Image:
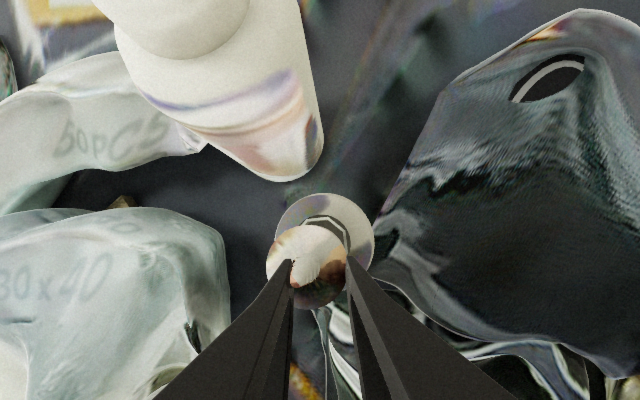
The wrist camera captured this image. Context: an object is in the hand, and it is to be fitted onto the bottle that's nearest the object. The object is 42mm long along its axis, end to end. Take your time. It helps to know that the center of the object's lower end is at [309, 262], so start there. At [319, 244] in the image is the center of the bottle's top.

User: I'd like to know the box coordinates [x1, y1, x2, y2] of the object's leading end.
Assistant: [273, 224, 347, 300]
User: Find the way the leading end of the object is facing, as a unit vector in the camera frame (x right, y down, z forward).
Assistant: [0.07, 0.09, 0.99]
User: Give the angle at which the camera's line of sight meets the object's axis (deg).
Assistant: 11 degrees
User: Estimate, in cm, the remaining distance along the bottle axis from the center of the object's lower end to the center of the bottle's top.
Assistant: Hard to tell when looking along the axis: probably 0.80 to 2.30 cm. A look from the side would help.
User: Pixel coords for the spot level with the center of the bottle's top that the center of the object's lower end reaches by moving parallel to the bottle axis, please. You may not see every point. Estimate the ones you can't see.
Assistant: [312, 259]
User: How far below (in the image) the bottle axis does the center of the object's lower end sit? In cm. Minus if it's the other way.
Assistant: 0.80
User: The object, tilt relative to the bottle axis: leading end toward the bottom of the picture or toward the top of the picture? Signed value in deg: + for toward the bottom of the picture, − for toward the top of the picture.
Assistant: -2
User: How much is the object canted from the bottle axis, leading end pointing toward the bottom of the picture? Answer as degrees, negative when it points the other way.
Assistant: -2
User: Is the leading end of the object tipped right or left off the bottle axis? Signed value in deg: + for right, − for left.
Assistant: 0
